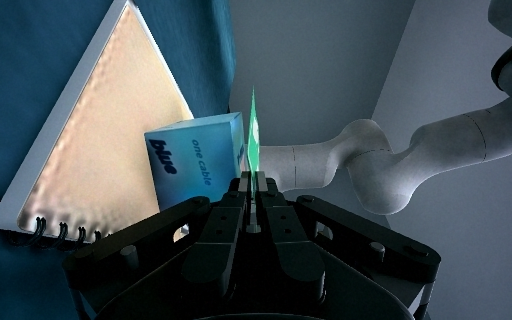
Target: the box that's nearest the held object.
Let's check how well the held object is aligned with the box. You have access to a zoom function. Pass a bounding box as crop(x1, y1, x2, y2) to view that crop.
crop(150, 80, 360, 290)
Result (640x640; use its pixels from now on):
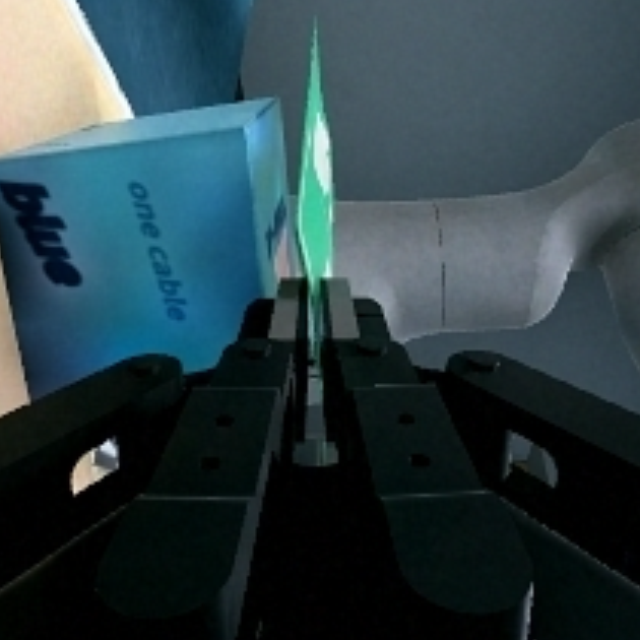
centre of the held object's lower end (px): (301, 232)
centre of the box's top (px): (278, 232)
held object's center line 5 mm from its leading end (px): (318, 232)
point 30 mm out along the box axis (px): (379, 226)
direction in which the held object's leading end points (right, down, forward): [-1.00, 0.03, 0.06]
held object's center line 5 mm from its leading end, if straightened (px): (318, 231)
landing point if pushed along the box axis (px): (278, 234)
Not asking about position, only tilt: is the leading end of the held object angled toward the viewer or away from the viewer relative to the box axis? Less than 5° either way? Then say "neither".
neither
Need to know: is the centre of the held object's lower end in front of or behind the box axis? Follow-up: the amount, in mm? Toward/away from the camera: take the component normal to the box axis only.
Unclear from this view: probably between 7 mm in front and 23 mm behind. A closer look or another angle would help.
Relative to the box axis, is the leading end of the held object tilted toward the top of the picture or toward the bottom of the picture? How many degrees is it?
up, 1°
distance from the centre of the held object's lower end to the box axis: 1 mm
